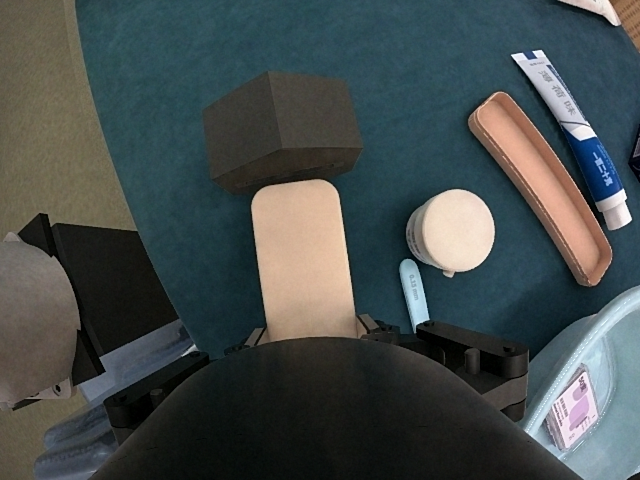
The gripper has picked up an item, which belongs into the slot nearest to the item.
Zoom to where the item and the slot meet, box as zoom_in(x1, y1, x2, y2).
zoom_in(150, 80, 440, 370)
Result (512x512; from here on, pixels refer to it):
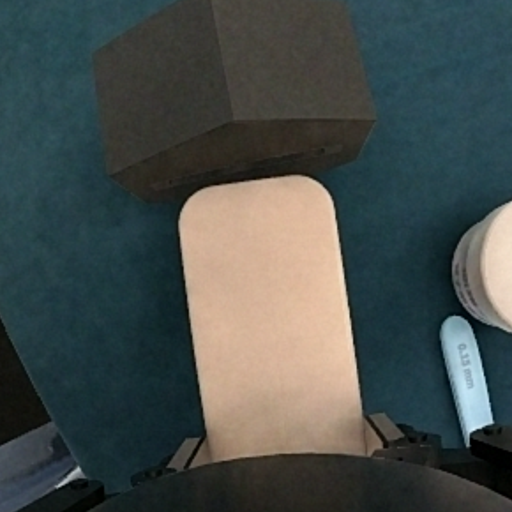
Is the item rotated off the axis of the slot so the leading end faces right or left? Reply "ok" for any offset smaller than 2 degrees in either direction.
Right
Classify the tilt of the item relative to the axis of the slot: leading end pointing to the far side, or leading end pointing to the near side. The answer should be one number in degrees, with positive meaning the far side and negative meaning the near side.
+1.1
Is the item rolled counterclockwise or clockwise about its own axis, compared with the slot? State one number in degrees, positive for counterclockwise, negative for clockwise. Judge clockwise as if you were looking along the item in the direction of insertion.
-0.2
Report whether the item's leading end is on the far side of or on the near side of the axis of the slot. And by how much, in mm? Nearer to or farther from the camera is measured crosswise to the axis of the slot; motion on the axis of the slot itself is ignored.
Can't tell exactly from this view: somewhere between 7.0 mm to the near side and 4.0 mm to the far side. A closer look or another angle would help.
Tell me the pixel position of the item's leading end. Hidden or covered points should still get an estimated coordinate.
(251, 181)
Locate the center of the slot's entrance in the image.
(246, 166)
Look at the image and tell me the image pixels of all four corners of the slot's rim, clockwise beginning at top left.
(166, 180), (325, 147), (323, 154), (172, 186)
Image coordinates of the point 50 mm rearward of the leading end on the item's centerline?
(271, 334)
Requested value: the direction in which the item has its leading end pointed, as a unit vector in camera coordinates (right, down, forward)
[-0.14, -0.99, 0.05]
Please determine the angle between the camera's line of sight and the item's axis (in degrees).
76.3 degrees
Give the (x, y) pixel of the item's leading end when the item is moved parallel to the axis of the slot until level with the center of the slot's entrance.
(248, 164)
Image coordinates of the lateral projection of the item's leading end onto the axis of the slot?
(250, 183)
